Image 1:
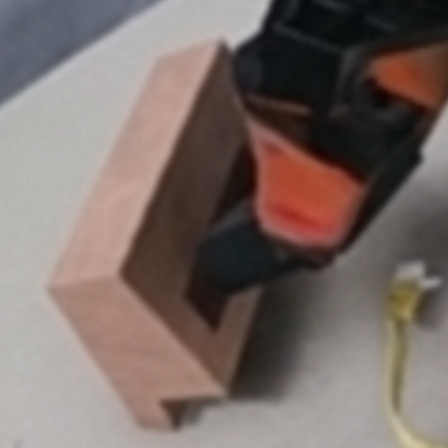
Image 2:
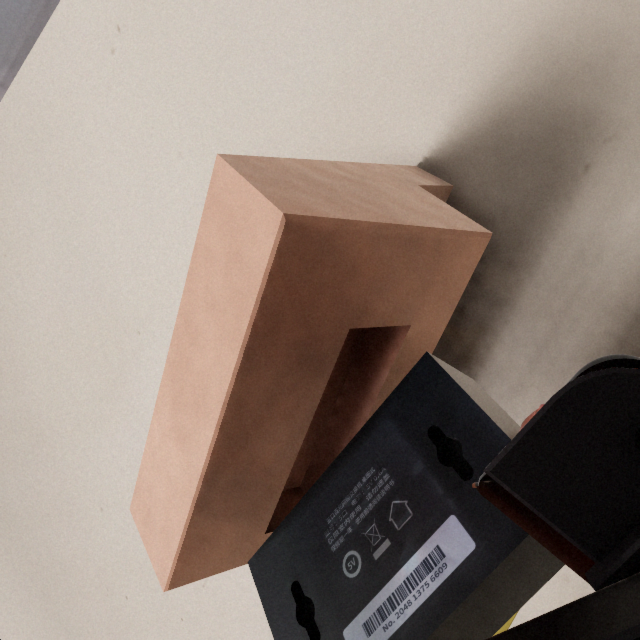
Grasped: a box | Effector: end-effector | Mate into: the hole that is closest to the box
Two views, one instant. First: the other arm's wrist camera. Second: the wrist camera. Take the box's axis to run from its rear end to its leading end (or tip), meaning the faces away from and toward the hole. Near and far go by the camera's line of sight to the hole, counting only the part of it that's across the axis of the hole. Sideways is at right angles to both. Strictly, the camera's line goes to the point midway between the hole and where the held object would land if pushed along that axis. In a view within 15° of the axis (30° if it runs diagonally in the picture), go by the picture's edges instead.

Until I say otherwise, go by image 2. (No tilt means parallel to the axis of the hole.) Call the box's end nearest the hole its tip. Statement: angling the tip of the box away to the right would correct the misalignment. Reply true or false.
false

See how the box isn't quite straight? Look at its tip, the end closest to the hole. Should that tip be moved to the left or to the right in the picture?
Left

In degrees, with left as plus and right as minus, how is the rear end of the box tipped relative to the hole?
+6°

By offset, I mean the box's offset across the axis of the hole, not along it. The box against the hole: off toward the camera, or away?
toward the camera

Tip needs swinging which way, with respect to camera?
Toward the camera.

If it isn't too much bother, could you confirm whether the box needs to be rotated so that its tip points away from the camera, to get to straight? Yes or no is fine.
No

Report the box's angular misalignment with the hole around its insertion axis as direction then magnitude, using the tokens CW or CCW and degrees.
CW 22
